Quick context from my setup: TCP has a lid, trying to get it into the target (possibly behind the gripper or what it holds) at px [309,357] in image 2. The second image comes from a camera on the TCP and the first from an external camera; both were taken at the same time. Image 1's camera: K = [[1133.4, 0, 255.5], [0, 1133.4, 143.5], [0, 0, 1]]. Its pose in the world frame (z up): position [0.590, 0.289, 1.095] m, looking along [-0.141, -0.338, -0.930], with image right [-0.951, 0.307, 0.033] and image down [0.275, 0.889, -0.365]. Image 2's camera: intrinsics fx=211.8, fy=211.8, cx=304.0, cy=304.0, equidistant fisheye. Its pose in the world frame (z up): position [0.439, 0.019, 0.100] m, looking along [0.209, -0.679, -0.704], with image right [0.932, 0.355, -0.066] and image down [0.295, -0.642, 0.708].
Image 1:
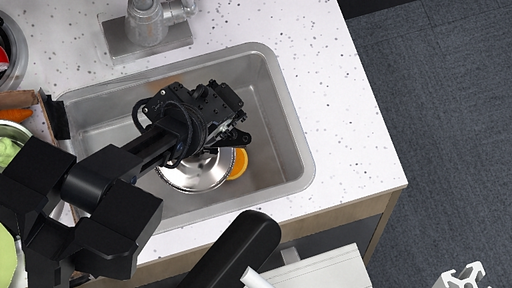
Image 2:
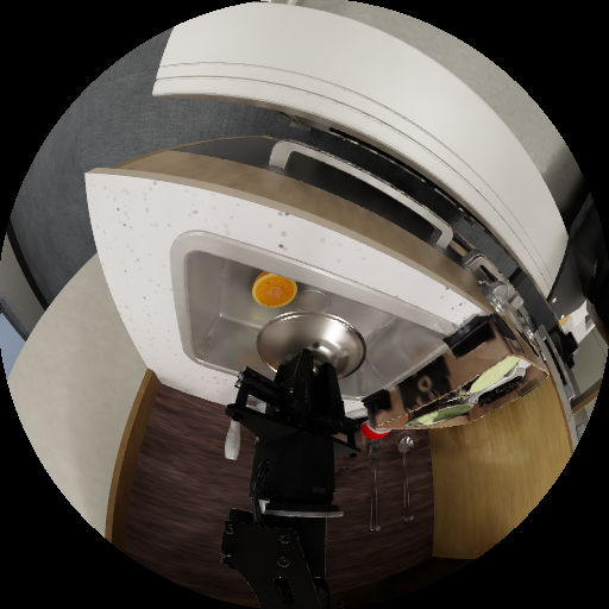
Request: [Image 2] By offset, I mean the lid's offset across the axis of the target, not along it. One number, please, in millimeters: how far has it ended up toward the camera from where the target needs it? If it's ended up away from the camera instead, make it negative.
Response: +20 mm
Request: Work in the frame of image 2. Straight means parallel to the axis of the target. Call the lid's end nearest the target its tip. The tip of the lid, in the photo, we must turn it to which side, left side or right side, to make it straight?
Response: left
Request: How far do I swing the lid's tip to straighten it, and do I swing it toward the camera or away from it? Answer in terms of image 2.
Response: 8°, toward the camera
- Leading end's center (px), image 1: (193, 152)
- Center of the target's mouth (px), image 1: (182, 140)
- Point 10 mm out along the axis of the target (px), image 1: (182, 136)
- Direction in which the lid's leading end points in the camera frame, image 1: [-0.15, 0.29, 0.94]
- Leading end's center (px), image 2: (310, 351)
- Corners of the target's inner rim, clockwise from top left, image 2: (183, 245), (454, 338), (363, 399), (193, 359)
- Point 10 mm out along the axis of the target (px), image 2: (308, 366)
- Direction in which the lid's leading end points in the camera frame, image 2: [0.11, -0.60, 0.79]
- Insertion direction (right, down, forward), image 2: [0.07, -0.71, 0.70]
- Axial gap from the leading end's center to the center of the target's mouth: 7 mm
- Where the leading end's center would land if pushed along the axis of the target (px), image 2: (311, 344)
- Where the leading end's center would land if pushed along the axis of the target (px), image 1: (193, 155)
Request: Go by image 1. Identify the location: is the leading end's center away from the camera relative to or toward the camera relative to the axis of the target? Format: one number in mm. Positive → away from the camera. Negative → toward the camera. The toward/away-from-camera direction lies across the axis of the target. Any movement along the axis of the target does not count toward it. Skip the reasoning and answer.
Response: -17
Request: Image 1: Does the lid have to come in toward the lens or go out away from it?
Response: out
